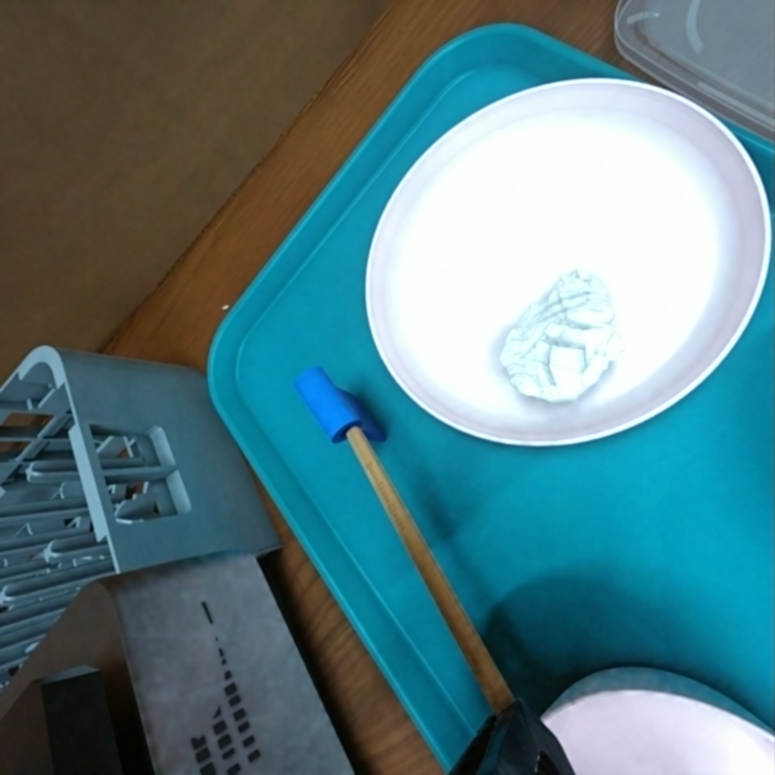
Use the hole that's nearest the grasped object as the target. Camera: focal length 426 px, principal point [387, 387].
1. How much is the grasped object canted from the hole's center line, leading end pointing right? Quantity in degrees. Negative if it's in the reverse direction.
6

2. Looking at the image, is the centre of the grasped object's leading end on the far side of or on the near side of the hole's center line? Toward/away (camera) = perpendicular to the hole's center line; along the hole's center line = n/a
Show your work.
Leading end at [353, 431], hole at [346, 431]
Gap along the axis ≈ 3.4 mm
Pushed straight in, it lands at [349, 426]
Its miss has a component of 3.3 px to the near side
Scale that way ≈ 0.75 px/mm
Offset = 3.3 / 0.75 = 4.4 mm
Answer: Near side

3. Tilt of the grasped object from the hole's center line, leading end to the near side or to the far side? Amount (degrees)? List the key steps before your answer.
If it were straight, the grasped object would be seen about 69° from end-on
It's seen about 52° from end-on
Its back end leans 69 - 52 = 17° to the near side, so its leading end points to the far side
Answer: 17° to the far side

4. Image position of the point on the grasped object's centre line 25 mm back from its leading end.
[374, 470]

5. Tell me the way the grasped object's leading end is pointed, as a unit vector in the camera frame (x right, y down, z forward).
[-0.43, -0.62, 0.65]

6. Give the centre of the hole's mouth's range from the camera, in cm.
21.1 cm
